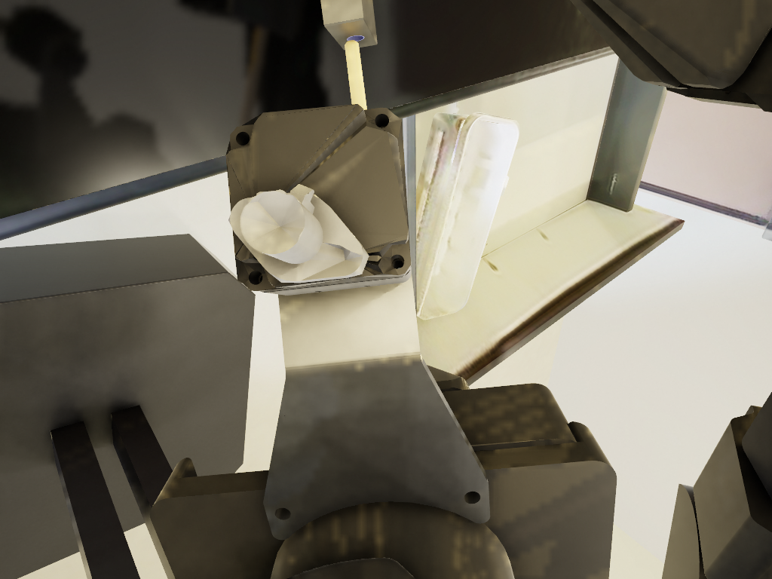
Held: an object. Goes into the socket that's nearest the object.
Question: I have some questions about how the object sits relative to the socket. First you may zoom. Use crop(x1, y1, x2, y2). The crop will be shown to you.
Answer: crop(300, 10, 400, 110)
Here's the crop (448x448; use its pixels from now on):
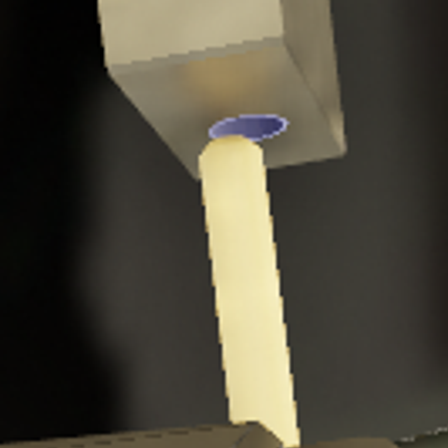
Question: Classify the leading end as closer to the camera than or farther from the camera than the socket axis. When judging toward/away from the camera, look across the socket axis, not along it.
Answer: closer
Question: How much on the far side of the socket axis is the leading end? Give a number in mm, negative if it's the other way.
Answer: -3
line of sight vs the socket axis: 74 deg
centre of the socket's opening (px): [247, 128]
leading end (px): [228, 142]
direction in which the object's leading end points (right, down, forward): [-0.12, -0.97, -0.20]
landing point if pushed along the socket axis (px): [225, 118]
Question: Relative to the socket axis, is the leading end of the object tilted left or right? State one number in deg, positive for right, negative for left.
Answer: 0
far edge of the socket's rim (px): [249, 139]
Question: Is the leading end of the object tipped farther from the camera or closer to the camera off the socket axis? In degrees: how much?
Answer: 0 deg
